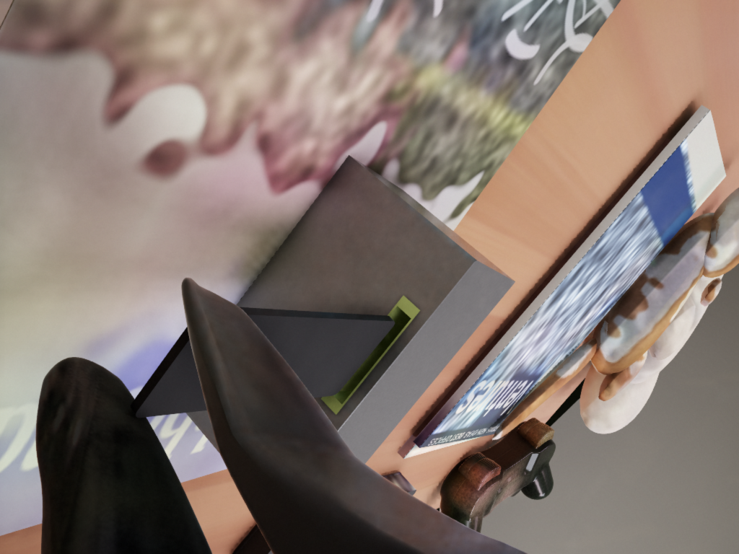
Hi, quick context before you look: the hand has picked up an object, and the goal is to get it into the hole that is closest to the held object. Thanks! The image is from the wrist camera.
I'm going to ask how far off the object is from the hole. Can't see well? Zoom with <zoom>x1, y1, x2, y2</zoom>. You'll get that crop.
<zoom>100, 134, 520, 554</zoom>
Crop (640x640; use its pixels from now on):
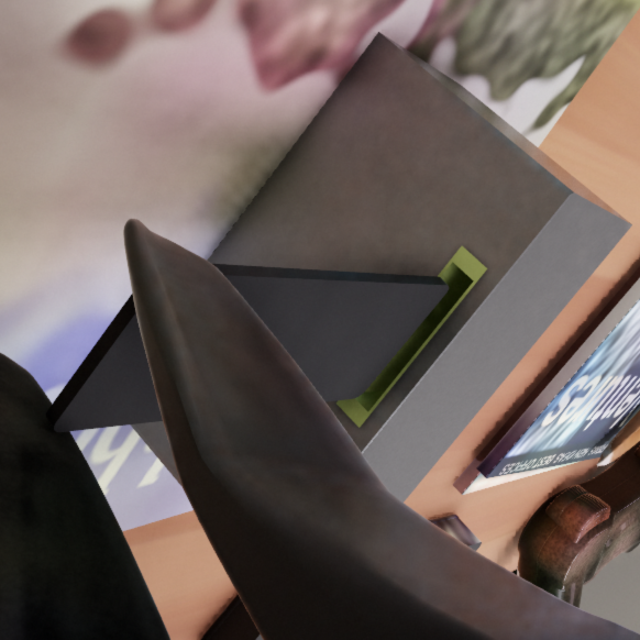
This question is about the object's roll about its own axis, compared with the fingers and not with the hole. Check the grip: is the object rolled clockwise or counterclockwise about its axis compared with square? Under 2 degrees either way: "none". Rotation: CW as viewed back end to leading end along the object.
none
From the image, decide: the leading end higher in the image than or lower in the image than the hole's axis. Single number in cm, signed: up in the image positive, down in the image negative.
-0.02
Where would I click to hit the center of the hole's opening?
(410, 337)
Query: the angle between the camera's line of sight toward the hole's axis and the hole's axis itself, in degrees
24.7 degrees
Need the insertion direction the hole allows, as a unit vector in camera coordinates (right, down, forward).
[0.42, 0.14, 0.90]
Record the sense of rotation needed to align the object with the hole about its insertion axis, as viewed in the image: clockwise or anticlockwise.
anticlockwise
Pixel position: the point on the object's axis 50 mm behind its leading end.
(199, 345)
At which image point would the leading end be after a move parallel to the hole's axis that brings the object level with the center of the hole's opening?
(409, 338)
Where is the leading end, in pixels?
(402, 338)
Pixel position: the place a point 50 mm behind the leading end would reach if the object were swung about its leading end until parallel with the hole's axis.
(234, 321)
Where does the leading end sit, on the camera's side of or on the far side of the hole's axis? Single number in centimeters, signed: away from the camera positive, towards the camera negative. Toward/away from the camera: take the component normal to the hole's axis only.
+0.01
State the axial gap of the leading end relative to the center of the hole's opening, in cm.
0.27 cm
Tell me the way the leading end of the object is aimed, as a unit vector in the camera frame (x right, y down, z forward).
[0.51, 0.07, 0.86]
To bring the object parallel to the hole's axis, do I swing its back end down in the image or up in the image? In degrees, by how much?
Up, 4.1 degrees
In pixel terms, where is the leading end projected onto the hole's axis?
(403, 336)
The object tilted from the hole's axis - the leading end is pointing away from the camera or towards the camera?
Towards
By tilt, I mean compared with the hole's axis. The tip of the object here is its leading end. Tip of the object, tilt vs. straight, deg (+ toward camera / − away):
6.0°
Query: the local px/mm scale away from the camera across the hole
5.4
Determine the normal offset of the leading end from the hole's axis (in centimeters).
0.03 cm
